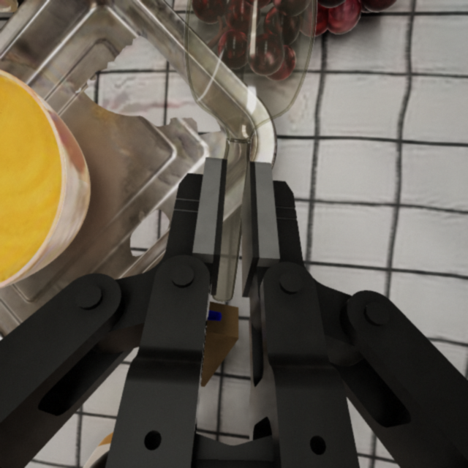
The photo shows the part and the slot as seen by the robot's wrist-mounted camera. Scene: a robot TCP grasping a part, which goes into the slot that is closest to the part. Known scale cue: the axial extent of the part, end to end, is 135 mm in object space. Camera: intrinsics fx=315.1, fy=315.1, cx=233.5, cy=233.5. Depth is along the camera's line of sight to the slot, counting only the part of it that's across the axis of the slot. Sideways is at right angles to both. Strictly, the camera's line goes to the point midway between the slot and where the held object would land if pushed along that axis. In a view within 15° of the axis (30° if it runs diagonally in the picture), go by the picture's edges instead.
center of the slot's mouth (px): [206, 314]
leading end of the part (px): [222, 301]
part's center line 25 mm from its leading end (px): [225, 268]
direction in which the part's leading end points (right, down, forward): [-0.08, 0.72, 0.69]
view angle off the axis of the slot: 35°

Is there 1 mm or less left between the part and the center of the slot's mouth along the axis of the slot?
yes
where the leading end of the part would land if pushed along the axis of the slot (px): [221, 302]

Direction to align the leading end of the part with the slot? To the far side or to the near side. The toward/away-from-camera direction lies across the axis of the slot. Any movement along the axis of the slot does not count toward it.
near side

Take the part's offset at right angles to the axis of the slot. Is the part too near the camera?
No

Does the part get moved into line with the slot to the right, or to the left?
left

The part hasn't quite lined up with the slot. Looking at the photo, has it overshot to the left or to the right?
It has overshot to the right.

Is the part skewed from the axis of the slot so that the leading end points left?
no

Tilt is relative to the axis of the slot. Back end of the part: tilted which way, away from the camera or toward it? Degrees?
Toward the camera, 7°

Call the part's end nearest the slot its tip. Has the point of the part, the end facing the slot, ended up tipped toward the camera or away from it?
Away from it
